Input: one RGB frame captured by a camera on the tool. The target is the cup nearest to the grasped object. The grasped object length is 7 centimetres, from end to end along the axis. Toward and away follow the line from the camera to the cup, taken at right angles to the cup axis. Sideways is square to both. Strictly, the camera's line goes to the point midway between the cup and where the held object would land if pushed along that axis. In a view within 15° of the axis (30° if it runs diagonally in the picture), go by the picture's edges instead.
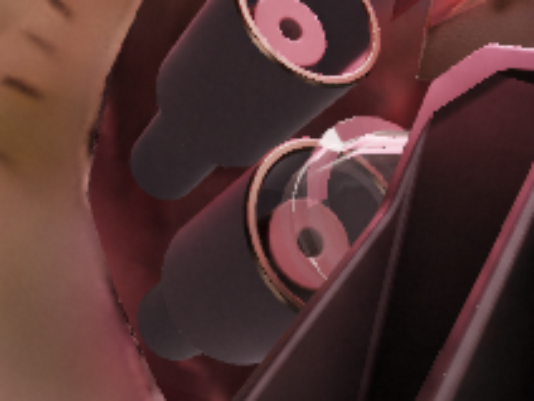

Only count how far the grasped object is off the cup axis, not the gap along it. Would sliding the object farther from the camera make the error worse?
No
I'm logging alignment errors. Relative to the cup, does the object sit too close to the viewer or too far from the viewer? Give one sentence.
It sits too close to the viewer.
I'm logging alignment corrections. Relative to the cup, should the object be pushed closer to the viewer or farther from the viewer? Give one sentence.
It should be pushed farther from the viewer.
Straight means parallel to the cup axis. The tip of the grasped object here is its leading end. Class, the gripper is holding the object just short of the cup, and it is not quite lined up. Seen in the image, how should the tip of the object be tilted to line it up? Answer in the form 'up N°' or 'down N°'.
down 4°
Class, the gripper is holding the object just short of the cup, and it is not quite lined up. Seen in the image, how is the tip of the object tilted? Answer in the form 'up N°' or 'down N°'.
up 4°
